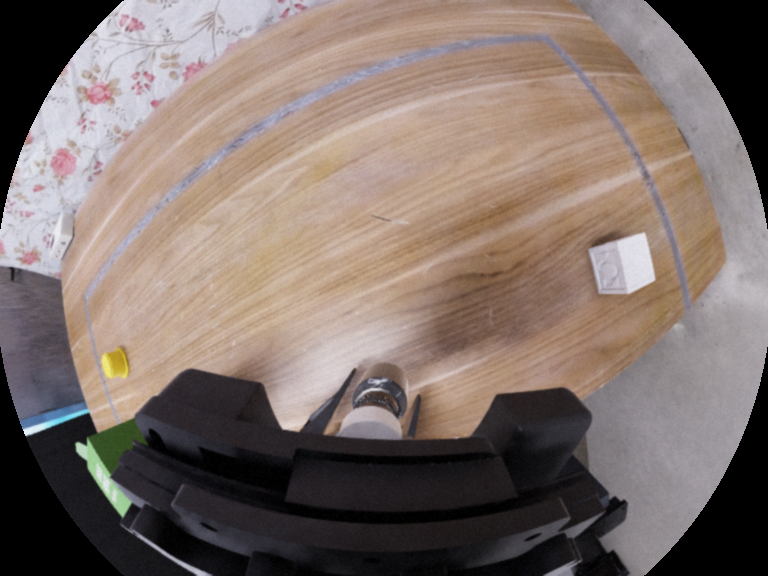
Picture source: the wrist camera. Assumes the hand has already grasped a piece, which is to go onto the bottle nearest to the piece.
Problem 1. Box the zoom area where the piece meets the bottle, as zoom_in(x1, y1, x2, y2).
zoom_in(320, 370, 430, 480)
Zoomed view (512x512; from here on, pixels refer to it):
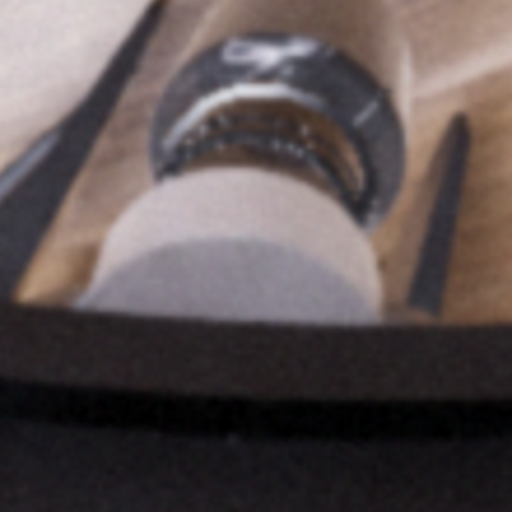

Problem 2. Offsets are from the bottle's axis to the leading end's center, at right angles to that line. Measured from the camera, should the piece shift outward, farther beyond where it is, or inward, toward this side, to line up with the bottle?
Outward

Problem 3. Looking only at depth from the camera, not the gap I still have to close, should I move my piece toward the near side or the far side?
Toward the far side.

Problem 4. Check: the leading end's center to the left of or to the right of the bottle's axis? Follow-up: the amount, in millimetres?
right, 0.6 mm

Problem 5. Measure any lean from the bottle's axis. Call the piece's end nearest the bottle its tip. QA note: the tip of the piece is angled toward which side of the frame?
Left

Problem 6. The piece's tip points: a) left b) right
a
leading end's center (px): (237, 289)
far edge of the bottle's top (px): (227, 311)
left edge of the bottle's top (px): (150, 196)
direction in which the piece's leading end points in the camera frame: [0.01, 0.00, 1.00]
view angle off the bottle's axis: 28°
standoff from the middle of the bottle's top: 30.1 mm
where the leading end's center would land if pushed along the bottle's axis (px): (266, 195)
